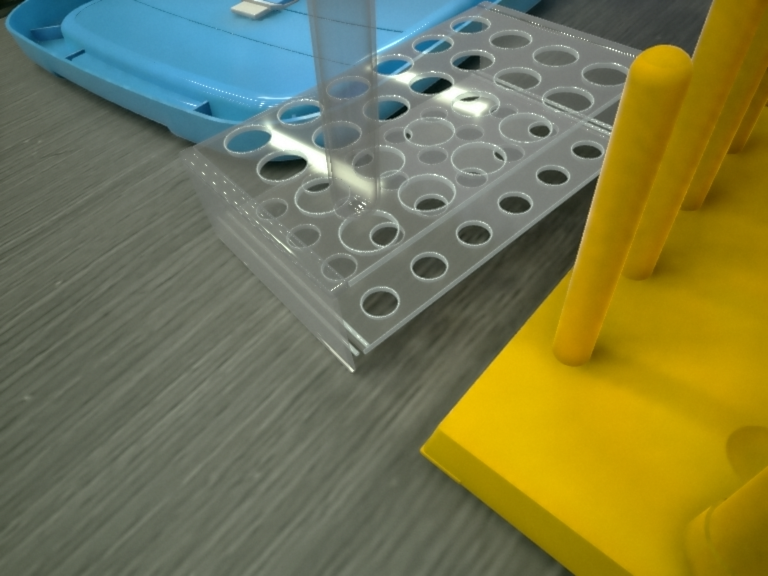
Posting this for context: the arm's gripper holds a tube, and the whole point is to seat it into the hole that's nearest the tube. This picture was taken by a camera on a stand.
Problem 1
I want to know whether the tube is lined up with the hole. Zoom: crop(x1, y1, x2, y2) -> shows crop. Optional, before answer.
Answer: crop(200, 40, 470, 310)
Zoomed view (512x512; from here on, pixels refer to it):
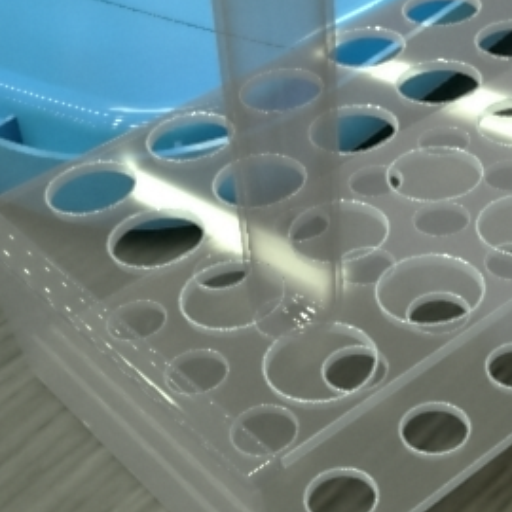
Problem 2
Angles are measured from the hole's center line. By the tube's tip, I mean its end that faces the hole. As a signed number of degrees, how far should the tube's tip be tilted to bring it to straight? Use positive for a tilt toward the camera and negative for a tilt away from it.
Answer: -3°
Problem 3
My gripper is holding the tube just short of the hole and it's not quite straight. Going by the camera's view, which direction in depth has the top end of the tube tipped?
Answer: Away from the camera
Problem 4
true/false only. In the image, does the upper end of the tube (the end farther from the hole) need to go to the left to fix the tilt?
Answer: true
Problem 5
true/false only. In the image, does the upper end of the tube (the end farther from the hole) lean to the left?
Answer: false
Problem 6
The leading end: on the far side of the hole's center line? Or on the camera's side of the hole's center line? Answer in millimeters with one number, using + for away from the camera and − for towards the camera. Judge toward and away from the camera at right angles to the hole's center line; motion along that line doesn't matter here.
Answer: 4
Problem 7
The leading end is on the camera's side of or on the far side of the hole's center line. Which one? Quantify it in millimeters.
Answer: 4 mm to the far side
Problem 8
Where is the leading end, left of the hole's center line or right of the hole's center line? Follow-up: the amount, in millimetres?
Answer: 2 mm left
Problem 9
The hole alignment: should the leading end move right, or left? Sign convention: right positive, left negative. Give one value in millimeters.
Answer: 2
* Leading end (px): (298, 333)
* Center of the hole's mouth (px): (320, 359)
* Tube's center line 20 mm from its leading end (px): (287, 191)
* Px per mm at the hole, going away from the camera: 5.5
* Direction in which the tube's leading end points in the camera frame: [0.02, 0.69, 0.73]
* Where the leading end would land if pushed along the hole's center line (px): (299, 339)
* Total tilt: 5 degrees
